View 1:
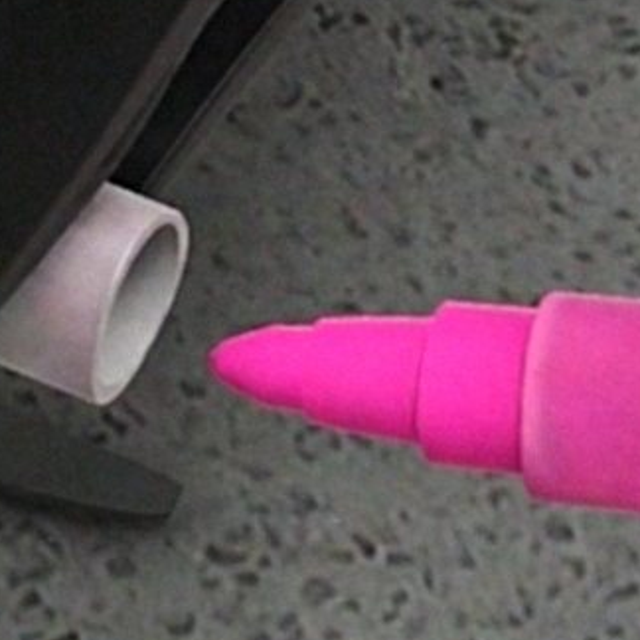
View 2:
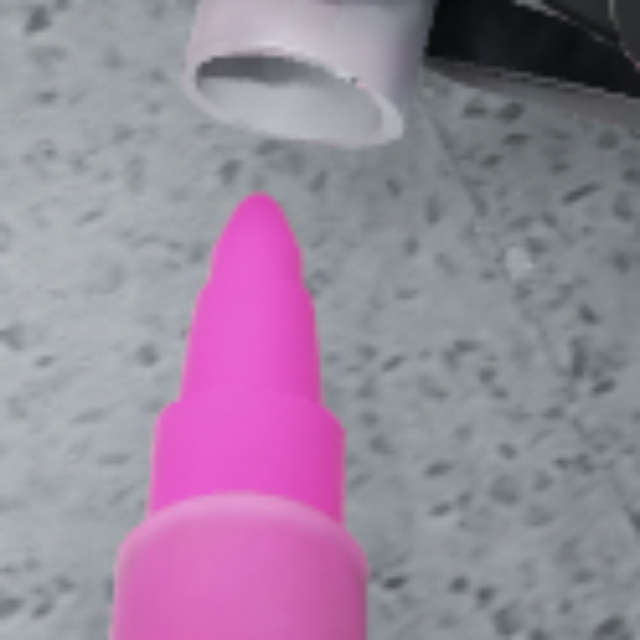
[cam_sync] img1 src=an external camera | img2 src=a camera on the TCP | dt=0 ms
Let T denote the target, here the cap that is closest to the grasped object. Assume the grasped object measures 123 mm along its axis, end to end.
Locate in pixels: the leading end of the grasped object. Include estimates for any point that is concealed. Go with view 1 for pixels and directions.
[211, 360]
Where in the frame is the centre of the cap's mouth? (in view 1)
[139, 303]
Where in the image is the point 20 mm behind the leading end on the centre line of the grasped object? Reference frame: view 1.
[478, 387]
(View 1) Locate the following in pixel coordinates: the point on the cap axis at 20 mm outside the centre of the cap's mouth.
[389, 406]
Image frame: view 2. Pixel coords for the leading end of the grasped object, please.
[259, 197]
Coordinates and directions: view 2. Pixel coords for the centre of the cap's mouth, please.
[288, 98]
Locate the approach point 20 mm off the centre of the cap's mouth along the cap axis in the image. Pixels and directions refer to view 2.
[214, 389]
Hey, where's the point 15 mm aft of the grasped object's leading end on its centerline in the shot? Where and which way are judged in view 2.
[250, 403]
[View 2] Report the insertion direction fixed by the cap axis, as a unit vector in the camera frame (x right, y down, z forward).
[0.24, -0.87, 0.44]
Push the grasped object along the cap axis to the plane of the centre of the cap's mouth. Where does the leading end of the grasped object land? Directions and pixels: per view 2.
[281, 111]
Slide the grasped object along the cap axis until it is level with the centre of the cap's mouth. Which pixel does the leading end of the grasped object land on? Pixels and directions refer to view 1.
[135, 329]
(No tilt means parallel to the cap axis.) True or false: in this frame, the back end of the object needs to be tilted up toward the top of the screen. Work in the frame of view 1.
False
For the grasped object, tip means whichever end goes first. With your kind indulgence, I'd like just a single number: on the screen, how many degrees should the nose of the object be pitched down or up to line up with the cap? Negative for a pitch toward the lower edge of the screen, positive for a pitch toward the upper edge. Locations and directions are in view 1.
+16°
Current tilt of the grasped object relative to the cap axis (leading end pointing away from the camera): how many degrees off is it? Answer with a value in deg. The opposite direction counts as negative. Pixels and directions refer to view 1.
2
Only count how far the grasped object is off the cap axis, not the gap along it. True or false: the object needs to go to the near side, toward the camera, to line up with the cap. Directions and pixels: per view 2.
True
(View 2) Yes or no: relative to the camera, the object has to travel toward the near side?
Yes
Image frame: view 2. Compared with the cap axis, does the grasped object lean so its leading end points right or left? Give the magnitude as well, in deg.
10° left
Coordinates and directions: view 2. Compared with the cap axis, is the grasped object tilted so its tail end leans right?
Yes
